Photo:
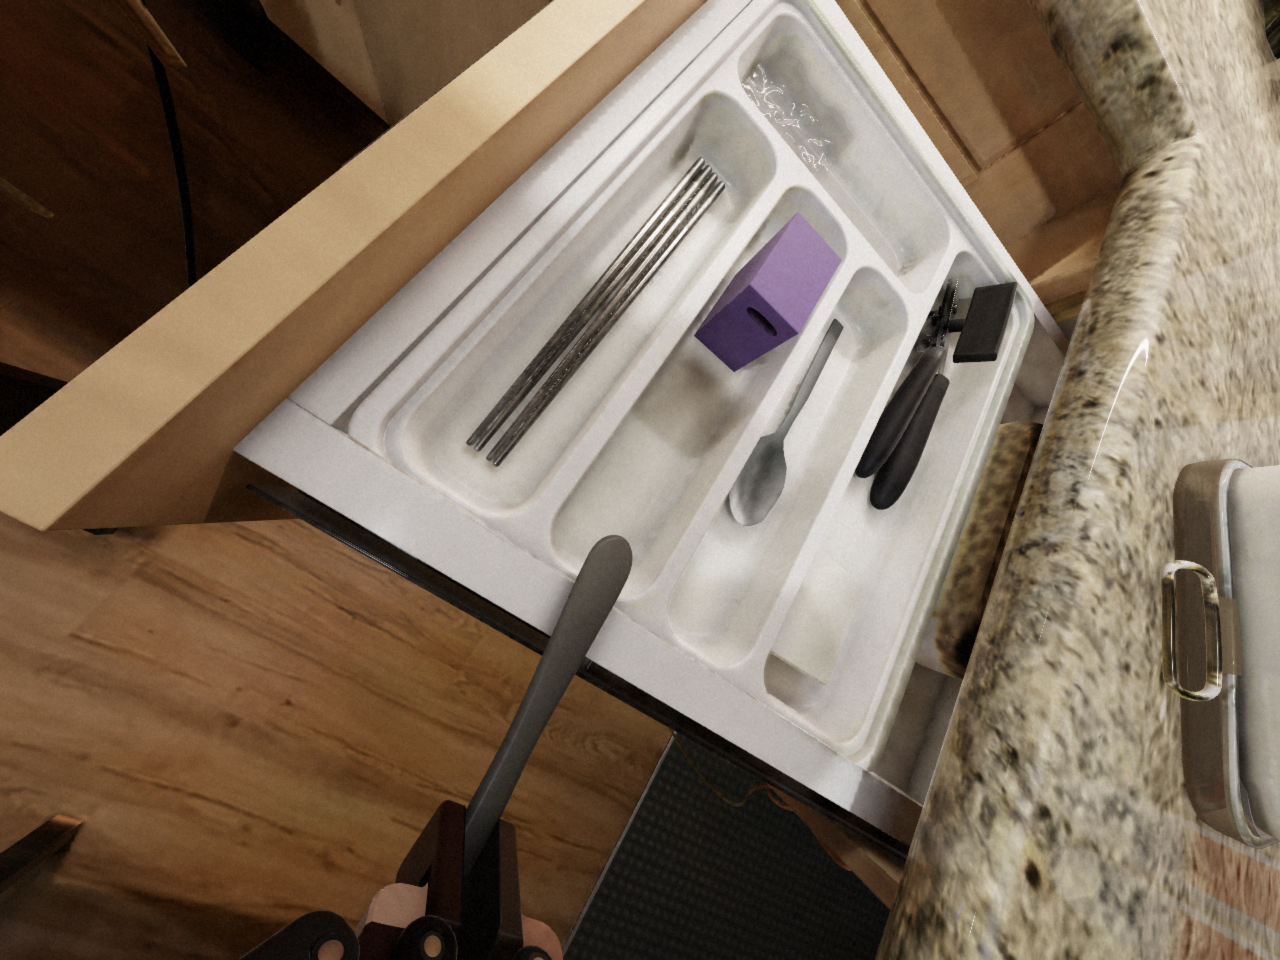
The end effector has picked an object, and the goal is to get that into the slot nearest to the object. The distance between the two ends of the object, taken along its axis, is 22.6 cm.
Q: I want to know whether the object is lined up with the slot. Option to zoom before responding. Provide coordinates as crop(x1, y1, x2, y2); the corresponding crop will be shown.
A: crop(430, 210, 1000, 780)
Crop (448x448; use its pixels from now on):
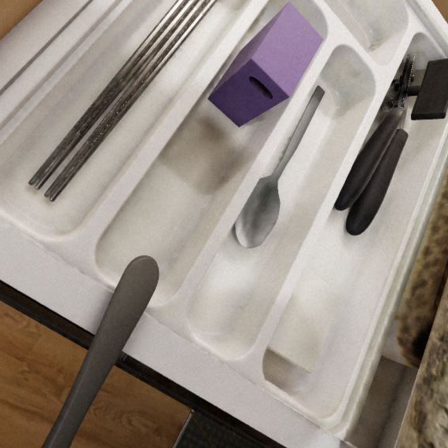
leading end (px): (151, 257)
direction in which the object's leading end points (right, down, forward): [0.42, -0.78, 0.46]
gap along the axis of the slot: 130.6 mm
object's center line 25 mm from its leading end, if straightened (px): (126, 297)
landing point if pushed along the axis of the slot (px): (256, 90)
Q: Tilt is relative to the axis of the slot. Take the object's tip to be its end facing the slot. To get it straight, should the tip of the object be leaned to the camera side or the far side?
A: Lean it 12° to the camera side.
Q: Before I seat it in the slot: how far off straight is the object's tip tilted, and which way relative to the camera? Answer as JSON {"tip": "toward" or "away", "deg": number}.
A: {"tip": "away", "deg": 12}
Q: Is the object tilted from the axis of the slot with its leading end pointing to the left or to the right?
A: left
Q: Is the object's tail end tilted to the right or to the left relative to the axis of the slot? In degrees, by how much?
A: 5° right
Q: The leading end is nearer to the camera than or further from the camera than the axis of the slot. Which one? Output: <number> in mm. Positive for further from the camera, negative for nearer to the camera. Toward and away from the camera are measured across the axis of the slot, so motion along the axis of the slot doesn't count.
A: +3.9
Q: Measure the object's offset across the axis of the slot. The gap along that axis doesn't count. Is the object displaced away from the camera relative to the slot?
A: Yes
